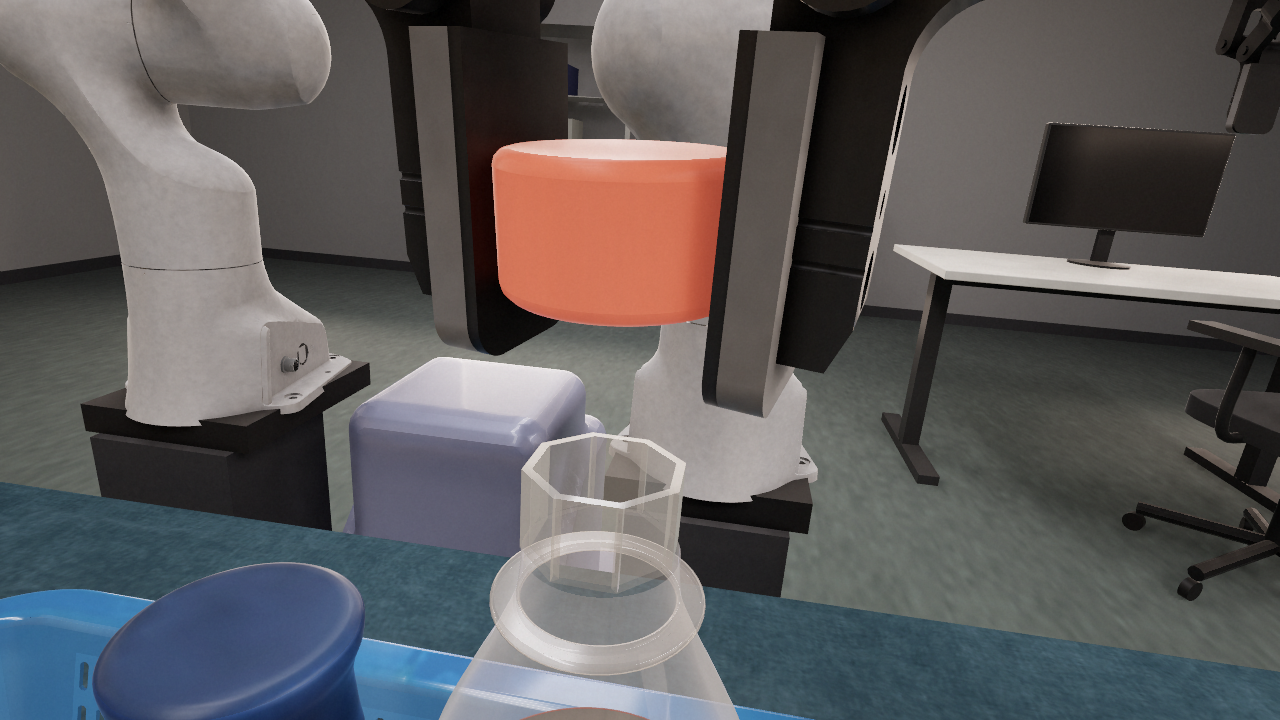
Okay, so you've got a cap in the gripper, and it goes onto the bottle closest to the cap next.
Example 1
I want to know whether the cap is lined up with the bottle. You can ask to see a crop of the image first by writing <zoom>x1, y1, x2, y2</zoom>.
<zoom>370, 130, 960, 720</zoom>
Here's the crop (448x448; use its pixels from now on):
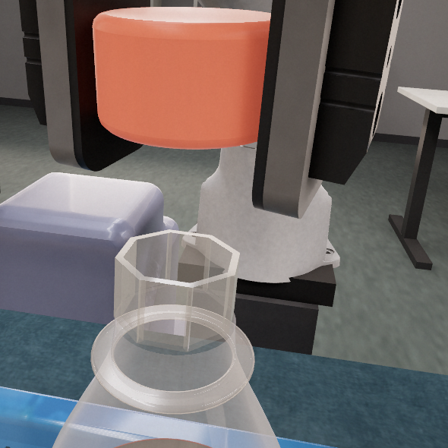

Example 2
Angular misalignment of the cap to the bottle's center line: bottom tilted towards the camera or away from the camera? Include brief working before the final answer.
If it were straight, the cap would be seen about 79° from end-on
It's seen about 73° from end-on
Its rear end leans 79 - 73 = 6° towards the camera, so its bottom points away from the camera
So: Away

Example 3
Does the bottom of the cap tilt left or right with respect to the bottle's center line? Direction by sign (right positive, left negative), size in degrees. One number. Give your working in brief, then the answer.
Bottom at (191, 121)
10 mm back along its center line: (192, 58)
If it were straight, that would be at (195, 58)
The difference has a component of 3.0 px left
At about 6.49 px/mm, that's 3.0 / 6.49 = 0.5 mm
Its rear end leans asin(0.5 / 10) = 3° that way, so its bottom points right
So: 3

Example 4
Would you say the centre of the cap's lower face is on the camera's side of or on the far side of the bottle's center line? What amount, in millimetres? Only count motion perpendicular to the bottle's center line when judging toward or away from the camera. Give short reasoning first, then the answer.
Bottom at (191, 121), bottle at (179, 255)
Gap along the axis ≈ 27.3 mm
Pushed straight on, it lands at (182, 273)
Its miss has a component of 18.2 px towards the camera
Scale that way ≈ 2.55 px/mm
Offset = 18.2 / 2.55 = 7.1 mm
So: Camera's side, 7.1 mm
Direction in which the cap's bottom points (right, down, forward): [-0.02, 0.92, 0.39]
